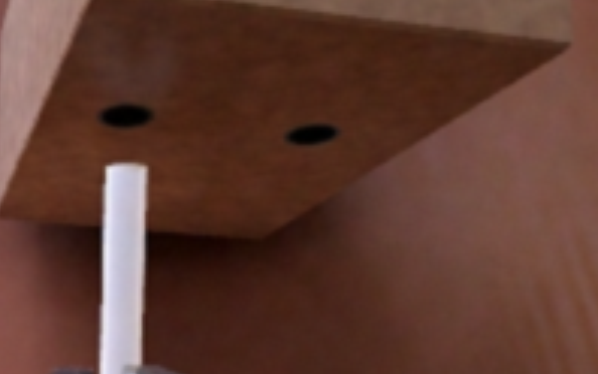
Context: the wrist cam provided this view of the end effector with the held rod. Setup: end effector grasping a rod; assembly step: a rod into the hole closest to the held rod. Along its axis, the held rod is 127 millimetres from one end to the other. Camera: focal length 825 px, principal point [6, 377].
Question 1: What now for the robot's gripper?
Tilt the rod's tail end 12 deg nearer to the camera, pivoting on its leading end. Then push it straight in.
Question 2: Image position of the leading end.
[126, 167]
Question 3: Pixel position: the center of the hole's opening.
[125, 116]
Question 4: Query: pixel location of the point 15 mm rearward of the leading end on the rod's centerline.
[123, 285]
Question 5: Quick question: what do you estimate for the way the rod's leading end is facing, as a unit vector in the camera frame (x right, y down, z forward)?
[0.01, -1.00, -0.09]
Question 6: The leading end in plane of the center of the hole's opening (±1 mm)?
no
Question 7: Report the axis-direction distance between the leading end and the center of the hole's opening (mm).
7
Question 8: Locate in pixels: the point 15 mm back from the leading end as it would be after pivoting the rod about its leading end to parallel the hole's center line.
[124, 281]
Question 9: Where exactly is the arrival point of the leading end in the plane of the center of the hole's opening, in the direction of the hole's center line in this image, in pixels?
[127, 117]
